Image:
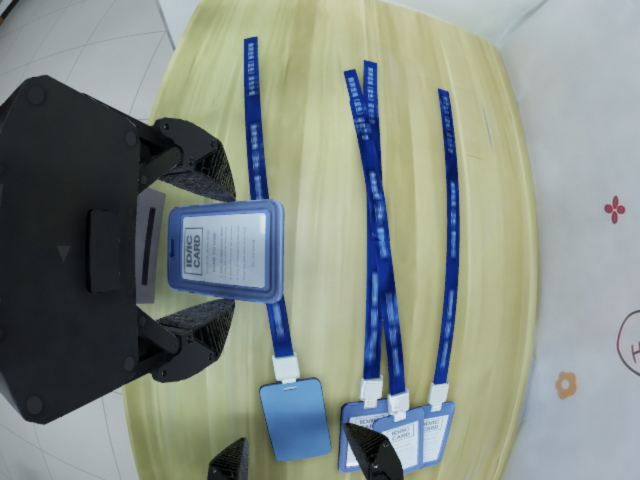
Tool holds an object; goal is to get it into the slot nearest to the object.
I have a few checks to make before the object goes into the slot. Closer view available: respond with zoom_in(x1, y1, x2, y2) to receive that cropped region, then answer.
zoom_in(130, 160, 360, 390)
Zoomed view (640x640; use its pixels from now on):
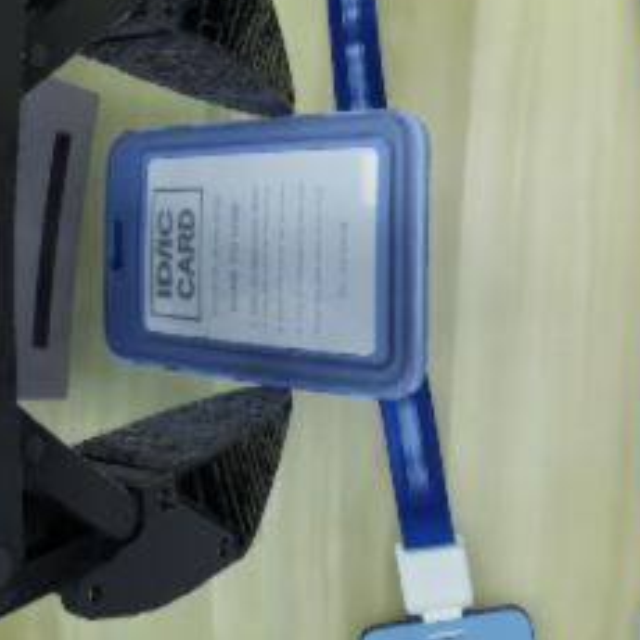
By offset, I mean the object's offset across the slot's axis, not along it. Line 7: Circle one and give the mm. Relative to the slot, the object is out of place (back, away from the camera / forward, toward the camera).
Back, away from the camera, 8.9 mm
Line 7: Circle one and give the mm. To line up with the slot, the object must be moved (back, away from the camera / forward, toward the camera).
Forward, toward the camera, 8.9 mm
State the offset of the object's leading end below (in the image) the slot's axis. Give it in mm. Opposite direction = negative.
+1.2
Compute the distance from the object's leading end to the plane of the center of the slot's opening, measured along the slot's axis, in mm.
21.2 mm
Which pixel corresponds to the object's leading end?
[107, 245]
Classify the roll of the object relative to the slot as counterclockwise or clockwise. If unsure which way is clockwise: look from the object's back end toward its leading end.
Counterclockwise
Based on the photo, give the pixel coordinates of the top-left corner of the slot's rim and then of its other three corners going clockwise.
[56, 128], [72, 133], [47, 350], [31, 349]
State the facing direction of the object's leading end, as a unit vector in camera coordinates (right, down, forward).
[-0.94, -0.01, 0.33]
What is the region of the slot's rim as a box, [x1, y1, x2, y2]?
[31, 128, 72, 350]
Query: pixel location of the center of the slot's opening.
[49, 239]
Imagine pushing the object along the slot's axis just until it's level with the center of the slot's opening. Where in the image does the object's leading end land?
[71, 243]
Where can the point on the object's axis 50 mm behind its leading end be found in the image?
[225, 249]
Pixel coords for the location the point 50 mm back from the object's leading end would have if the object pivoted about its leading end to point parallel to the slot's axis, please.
[216, 249]
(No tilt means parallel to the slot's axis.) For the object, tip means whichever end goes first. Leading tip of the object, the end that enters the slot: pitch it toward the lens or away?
Away
